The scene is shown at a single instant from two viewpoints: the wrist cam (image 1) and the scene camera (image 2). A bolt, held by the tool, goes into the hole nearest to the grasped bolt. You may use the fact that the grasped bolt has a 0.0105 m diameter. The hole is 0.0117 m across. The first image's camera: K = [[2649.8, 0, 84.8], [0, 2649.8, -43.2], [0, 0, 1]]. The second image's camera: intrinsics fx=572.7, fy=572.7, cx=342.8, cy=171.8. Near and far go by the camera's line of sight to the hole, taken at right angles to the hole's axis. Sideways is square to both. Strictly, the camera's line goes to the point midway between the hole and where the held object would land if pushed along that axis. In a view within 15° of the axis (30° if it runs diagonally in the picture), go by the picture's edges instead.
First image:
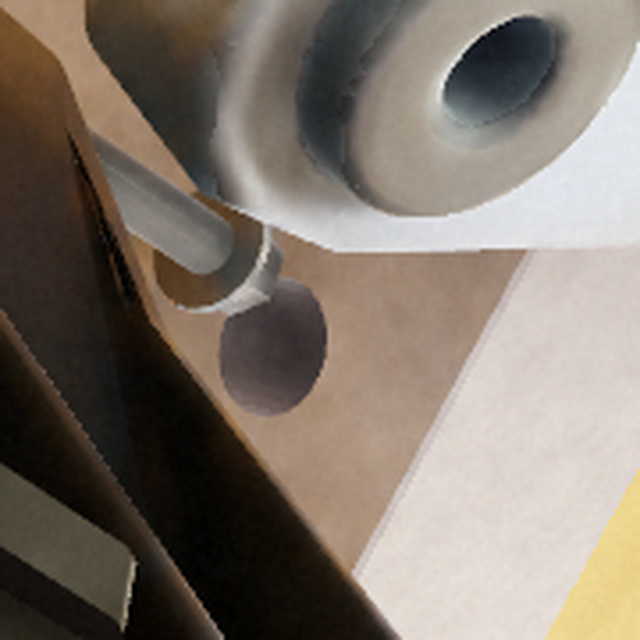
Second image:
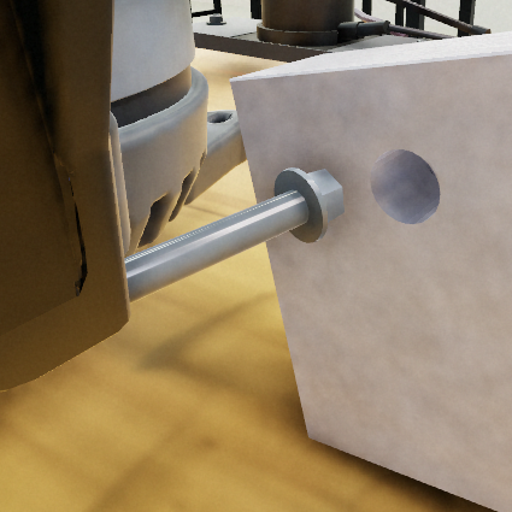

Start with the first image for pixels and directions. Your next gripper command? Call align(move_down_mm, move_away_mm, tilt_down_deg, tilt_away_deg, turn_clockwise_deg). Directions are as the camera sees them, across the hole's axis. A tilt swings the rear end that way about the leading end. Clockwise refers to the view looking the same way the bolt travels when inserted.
align(5.2, 4.1, 12, 4, 0)
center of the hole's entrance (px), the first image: [271, 346]
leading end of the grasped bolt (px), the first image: [249, 273]
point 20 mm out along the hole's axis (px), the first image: [105, 304]
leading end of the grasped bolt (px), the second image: [330, 192]
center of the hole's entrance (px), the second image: [403, 187]
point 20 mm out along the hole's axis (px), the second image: [323, 242]
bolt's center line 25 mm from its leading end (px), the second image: [167, 263]
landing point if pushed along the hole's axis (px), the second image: [366, 171]
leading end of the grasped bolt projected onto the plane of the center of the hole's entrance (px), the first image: [324, 293]
